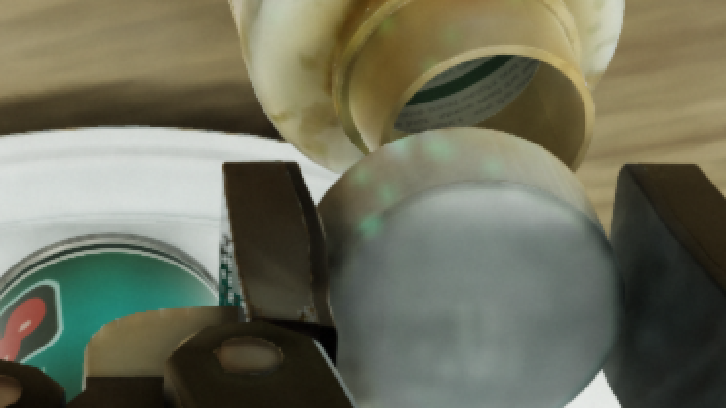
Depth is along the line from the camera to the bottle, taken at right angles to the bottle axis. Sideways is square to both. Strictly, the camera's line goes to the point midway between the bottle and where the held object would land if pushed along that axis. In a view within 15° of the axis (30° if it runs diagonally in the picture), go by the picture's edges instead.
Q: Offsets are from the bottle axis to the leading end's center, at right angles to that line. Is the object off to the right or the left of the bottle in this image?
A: The left

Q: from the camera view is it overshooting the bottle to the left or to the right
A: to the left

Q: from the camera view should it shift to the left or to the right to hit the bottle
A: to the right

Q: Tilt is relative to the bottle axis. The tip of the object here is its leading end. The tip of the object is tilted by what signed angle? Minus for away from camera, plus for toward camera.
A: -10°

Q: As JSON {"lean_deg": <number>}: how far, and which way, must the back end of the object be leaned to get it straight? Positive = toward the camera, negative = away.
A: {"lean_deg": -10}

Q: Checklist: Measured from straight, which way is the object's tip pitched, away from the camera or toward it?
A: The tip is pitched 10° away from the camera.
